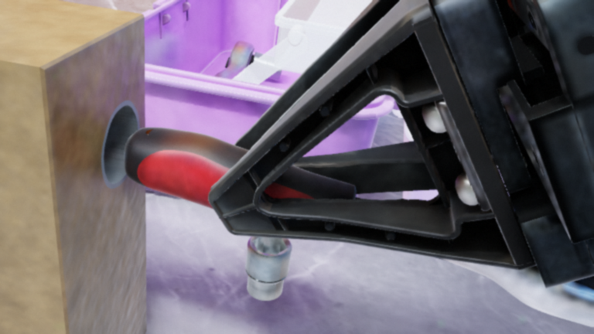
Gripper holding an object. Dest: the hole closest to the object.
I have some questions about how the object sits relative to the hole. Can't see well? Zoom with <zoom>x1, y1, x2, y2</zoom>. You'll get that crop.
<zoom>50, 34, 350, 334</zoom>
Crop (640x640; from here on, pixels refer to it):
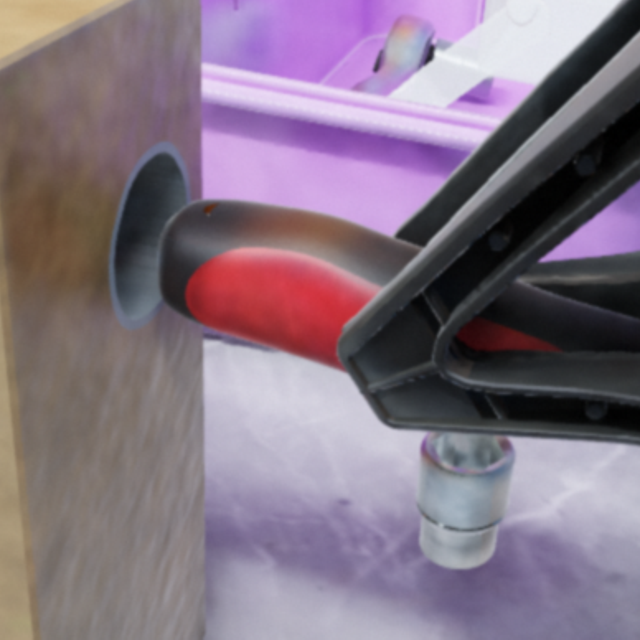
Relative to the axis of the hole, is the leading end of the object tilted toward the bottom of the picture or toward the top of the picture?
up
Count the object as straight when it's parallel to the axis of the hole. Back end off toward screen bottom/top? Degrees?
Toward screen bottom, 6°
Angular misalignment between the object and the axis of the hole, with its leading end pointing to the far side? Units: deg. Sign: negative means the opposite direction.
-3
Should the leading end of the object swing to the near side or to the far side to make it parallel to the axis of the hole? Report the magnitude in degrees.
3 degrees to the far side
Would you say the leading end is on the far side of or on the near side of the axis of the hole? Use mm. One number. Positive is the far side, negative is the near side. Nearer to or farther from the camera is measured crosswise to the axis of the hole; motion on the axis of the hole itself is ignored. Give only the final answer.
3.2
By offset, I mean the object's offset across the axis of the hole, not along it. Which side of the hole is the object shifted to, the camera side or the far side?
The far side, 3.2 mm.
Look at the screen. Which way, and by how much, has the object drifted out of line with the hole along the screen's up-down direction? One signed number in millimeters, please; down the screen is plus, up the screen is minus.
+0.8 mm
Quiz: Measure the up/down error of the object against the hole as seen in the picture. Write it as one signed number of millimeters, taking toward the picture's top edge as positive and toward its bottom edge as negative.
-0.8 mm
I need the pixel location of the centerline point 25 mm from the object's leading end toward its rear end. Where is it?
(337, 295)
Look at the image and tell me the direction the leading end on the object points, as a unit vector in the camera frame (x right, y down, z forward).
[-0.96, -0.28, 0.04]
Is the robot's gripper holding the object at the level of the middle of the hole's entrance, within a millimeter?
yes
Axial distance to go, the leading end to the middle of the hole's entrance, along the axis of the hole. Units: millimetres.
0.9 mm
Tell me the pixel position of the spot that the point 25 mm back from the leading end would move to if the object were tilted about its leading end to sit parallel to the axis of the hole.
(340, 277)
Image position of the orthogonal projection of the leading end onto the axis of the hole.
(159, 237)
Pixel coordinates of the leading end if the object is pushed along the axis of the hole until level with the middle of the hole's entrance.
(160, 244)
